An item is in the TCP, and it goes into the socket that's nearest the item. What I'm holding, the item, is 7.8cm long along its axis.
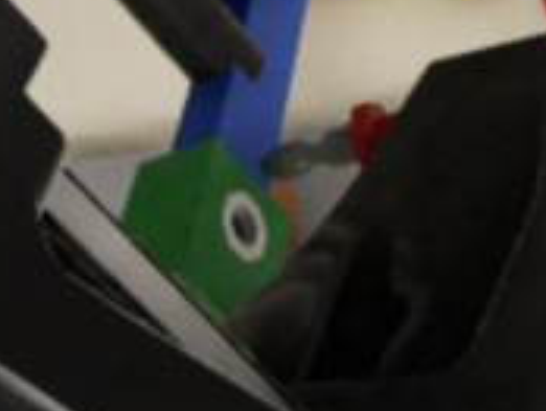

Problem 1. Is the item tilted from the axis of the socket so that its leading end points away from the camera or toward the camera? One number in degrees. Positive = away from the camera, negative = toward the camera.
-2
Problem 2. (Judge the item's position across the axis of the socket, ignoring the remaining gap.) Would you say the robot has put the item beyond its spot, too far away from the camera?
Yes
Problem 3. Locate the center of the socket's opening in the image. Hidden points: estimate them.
(244, 226)
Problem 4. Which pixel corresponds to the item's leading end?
(264, 168)
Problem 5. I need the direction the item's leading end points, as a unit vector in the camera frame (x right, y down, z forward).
[-0.84, 0.23, 0.49]
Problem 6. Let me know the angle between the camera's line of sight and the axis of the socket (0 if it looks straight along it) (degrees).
56
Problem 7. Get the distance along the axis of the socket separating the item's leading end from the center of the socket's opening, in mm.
3
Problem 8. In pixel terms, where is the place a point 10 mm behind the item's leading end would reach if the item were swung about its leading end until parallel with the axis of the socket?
(316, 152)
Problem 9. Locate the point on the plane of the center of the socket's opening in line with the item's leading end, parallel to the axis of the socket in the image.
(248, 172)
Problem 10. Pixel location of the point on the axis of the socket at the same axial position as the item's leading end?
(260, 221)
